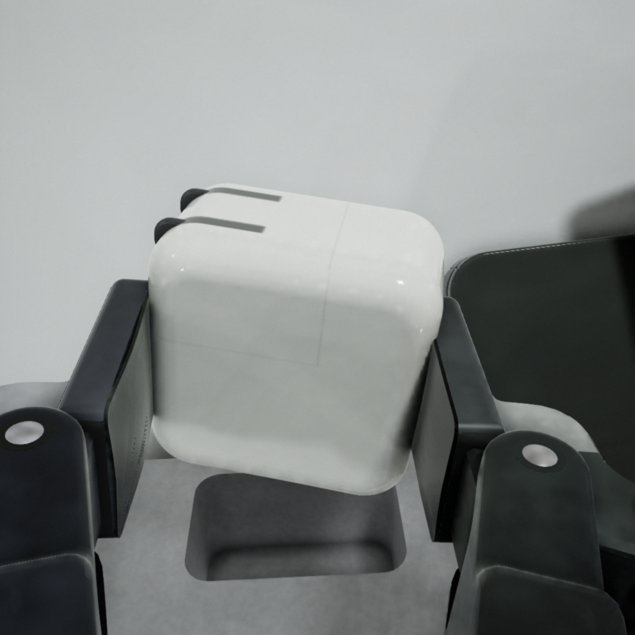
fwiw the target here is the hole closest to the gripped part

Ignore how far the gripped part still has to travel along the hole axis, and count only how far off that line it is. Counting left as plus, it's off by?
0.8 mm

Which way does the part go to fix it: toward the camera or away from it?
Away from the camera, 9.1 mm.

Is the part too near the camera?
Yes

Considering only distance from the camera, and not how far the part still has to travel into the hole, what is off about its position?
It is too close to the camera

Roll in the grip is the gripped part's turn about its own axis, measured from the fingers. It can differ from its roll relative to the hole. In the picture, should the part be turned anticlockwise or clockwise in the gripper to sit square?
anticlockwise

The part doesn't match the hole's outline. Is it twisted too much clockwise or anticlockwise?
clockwise

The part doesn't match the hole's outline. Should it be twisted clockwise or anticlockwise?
anticlockwise

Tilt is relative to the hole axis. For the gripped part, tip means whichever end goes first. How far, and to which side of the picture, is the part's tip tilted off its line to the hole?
8° to the left

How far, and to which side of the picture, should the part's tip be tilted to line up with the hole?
8° to the right

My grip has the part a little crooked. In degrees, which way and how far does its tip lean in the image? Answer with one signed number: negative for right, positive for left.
8°
